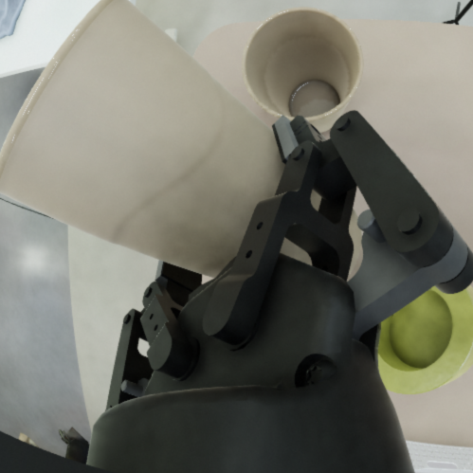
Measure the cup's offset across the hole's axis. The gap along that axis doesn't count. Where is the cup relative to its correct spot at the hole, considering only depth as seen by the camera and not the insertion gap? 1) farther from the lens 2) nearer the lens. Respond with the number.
1
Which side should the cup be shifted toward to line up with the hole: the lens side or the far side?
the lens side
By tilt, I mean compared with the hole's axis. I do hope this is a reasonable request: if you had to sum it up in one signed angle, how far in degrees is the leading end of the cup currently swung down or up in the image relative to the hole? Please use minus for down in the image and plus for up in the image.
-6°
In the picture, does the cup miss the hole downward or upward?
It misses upward in the picture.
